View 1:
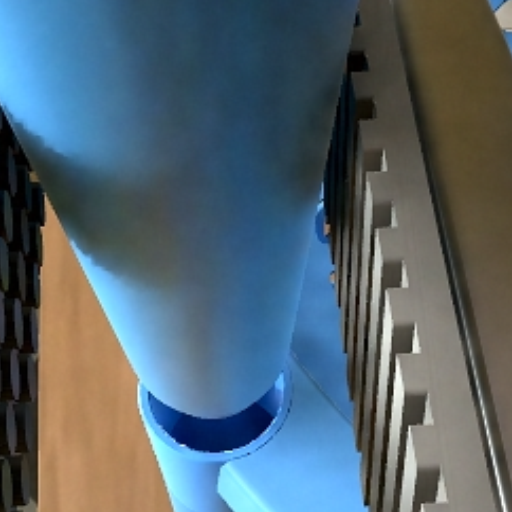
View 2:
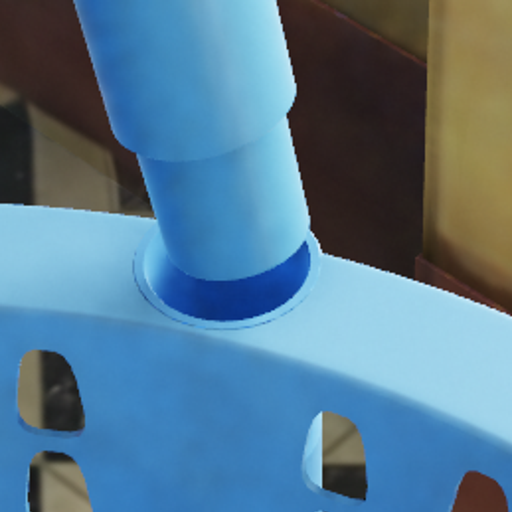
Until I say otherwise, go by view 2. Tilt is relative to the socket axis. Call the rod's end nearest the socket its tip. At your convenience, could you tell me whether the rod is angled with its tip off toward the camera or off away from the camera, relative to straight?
Toward
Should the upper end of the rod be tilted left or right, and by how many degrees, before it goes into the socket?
Right, 10 degrees
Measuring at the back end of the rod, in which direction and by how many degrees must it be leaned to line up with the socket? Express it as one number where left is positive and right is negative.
-10°
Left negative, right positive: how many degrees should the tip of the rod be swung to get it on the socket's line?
-10°
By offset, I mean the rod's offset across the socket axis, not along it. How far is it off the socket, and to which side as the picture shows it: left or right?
1.5 mm to the right
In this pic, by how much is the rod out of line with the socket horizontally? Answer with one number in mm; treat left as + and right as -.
-1.5 mm
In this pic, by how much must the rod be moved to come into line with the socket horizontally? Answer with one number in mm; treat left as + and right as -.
+1.5 mm
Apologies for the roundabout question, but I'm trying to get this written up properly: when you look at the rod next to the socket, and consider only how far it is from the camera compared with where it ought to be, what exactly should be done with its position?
Move it farther from the camera
